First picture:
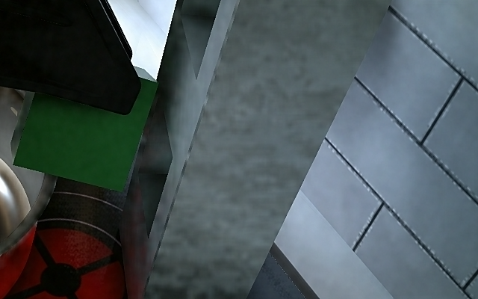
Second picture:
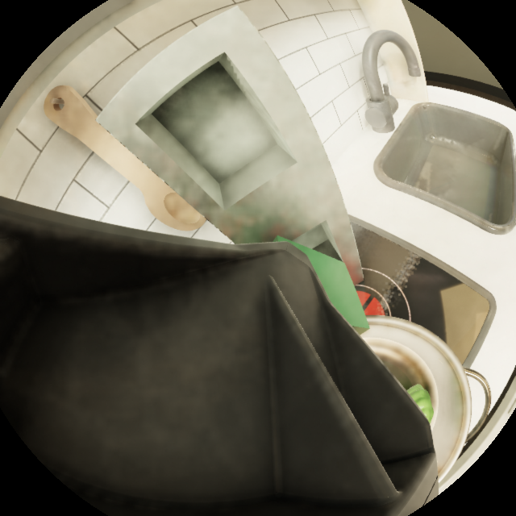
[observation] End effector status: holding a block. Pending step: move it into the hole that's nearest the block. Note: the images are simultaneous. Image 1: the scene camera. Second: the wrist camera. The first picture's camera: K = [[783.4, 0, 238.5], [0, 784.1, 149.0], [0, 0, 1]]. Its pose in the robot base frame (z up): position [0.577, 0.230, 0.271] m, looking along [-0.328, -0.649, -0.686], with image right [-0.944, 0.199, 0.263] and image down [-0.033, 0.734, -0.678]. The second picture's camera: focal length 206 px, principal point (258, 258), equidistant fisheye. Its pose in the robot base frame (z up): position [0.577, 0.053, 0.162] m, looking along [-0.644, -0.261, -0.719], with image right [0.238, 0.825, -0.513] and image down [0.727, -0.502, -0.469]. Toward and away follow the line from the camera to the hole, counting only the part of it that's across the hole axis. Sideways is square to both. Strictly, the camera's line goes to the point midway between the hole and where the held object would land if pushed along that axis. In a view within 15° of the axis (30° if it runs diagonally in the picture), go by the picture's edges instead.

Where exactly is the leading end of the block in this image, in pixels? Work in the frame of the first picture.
(133, 128)

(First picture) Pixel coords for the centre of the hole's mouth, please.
(153, 166)

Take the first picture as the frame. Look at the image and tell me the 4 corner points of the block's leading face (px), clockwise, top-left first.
(144, 69), (159, 83), (122, 192), (111, 169)

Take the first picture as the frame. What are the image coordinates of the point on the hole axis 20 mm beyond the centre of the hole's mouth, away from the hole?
(97, 164)

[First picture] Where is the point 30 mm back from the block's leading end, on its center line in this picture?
(48, 104)

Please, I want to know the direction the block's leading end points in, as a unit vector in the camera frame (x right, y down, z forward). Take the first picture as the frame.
[0.90, 0.26, 0.36]

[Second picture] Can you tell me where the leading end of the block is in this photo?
(298, 269)

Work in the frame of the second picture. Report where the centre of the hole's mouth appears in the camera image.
(311, 259)

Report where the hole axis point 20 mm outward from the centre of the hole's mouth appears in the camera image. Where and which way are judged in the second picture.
(327, 289)

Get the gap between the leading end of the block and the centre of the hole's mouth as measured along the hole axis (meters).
0.0083 m

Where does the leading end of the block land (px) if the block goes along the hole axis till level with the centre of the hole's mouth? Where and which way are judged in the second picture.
(292, 256)

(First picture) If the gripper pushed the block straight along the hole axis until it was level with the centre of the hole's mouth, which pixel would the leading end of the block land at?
(157, 129)

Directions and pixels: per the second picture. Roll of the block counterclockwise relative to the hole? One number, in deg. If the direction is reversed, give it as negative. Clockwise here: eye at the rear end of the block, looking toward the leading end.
32

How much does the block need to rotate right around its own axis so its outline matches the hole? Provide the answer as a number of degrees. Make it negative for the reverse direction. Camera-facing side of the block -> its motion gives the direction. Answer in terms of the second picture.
32

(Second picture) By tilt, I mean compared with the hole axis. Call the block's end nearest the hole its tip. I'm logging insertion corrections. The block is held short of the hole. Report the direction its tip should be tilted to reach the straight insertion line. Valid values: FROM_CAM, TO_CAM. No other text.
TO_CAM

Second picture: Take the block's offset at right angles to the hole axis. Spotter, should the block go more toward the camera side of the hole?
No

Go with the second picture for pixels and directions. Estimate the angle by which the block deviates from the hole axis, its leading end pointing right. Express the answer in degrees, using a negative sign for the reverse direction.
9

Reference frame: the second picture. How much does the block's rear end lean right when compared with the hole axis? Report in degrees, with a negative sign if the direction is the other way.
-9

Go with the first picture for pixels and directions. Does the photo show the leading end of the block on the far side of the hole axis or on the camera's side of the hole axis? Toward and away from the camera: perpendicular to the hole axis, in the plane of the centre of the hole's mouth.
camera's side

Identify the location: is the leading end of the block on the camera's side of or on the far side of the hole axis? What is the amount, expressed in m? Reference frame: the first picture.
camera's side, 0.0030 m
